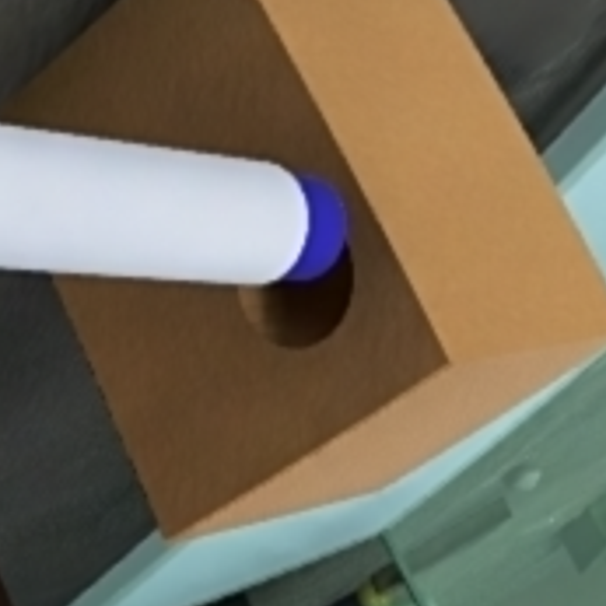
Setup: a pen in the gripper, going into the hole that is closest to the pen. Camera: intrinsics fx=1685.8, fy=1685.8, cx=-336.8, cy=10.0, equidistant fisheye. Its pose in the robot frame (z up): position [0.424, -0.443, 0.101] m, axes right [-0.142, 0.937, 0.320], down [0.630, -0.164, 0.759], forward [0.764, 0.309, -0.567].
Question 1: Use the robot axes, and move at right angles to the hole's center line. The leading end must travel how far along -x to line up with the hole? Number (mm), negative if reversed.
-8.2

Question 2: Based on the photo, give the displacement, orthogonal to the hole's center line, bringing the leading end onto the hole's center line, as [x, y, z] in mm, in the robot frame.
[8.2, -3.3, 0.7]

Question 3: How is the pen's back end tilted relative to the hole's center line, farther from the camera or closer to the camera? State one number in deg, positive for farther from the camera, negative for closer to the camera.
4

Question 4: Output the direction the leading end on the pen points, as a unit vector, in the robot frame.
[0.35, 0.93, 0.11]

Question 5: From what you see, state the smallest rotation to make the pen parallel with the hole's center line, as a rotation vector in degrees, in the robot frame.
[-6, 2, -1]

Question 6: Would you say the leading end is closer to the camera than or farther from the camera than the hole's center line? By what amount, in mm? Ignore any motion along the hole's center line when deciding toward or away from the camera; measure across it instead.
closer, 7.1 mm

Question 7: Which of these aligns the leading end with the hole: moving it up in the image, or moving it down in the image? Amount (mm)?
down, 5.3 mm

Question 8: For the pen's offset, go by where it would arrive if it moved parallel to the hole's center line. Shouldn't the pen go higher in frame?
No

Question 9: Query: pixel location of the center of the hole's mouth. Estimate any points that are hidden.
x=294, y=277

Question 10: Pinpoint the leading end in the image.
x=307, y=228

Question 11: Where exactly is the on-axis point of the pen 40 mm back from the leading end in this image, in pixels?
x=43, y=199

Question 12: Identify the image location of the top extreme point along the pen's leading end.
x=307, y=176

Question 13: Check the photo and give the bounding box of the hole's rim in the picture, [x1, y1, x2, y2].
[237, 205, 353, 349]

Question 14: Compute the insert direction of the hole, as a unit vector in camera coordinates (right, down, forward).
[0.82, 0.08, 0.57]

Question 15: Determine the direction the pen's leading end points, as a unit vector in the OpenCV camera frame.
[0.86, 0.15, 0.50]

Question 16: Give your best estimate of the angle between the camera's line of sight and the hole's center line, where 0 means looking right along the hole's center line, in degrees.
34 degrees

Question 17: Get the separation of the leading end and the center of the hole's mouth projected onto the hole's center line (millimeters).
7.8 mm

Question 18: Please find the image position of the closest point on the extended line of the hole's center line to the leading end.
x=255, y=279

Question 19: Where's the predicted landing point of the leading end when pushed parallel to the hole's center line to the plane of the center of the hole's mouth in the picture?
x=344, y=227

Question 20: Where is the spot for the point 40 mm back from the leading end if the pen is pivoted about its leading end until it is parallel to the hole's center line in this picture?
x=66, y=233

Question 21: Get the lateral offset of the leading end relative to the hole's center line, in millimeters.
8.9 mm
